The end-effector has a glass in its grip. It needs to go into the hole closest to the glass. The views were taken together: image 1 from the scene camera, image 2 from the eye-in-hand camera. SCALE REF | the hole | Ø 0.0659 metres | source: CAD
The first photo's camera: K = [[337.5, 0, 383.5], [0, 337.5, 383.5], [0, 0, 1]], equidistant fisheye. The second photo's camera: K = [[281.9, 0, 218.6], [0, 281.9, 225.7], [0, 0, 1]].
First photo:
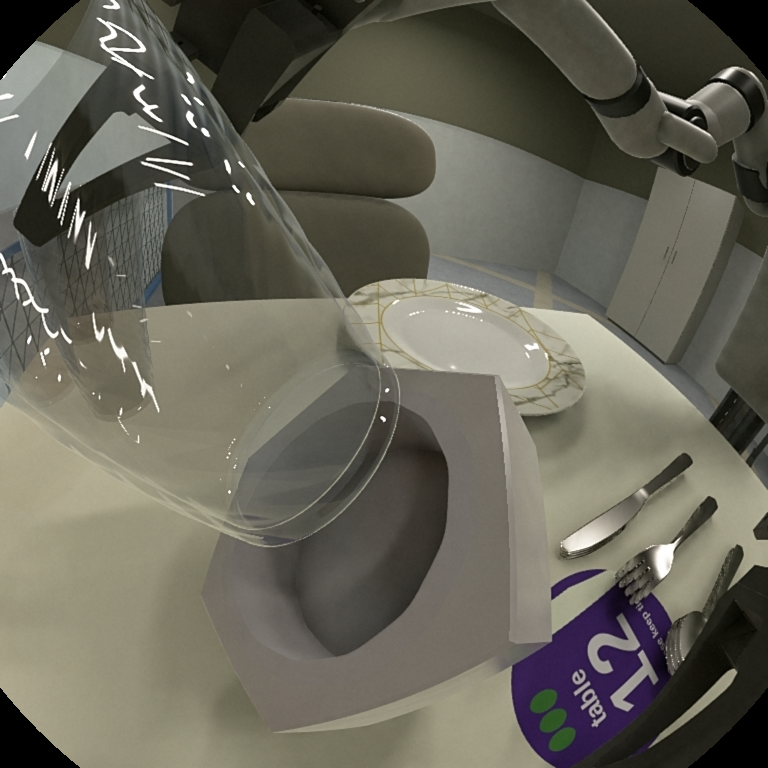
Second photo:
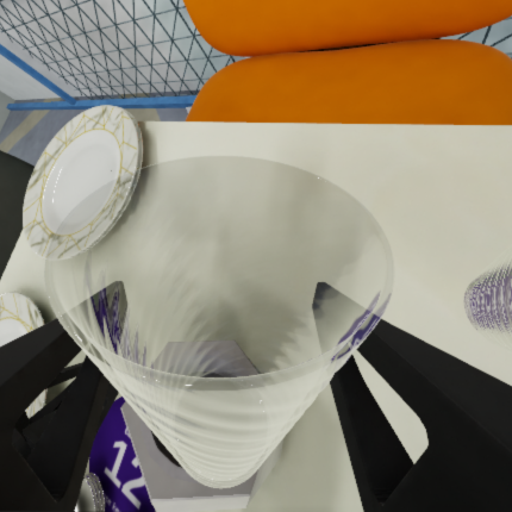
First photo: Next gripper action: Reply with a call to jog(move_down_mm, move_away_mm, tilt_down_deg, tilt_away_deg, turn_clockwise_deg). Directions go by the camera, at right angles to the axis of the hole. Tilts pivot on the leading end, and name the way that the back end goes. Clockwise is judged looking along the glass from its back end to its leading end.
jog(13.4, -11.9, 1, 1, 0)
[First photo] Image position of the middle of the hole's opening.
(316, 516)
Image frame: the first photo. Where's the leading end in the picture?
(303, 440)
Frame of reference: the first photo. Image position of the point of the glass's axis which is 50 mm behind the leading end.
(146, 295)
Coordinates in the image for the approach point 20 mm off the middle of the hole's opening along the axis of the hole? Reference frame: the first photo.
(247, 473)
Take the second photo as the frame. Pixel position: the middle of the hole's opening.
(201, 404)
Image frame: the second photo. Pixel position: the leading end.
(220, 423)
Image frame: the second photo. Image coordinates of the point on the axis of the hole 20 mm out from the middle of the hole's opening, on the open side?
(200, 390)
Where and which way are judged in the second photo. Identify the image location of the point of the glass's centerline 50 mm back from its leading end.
(220, 385)
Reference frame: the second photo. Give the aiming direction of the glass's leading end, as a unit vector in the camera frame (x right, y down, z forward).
[0.01, 0.79, 0.61]
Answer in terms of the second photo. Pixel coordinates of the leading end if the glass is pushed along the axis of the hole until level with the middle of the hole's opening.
(220, 428)
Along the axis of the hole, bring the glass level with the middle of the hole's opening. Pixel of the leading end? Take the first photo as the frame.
(322, 455)
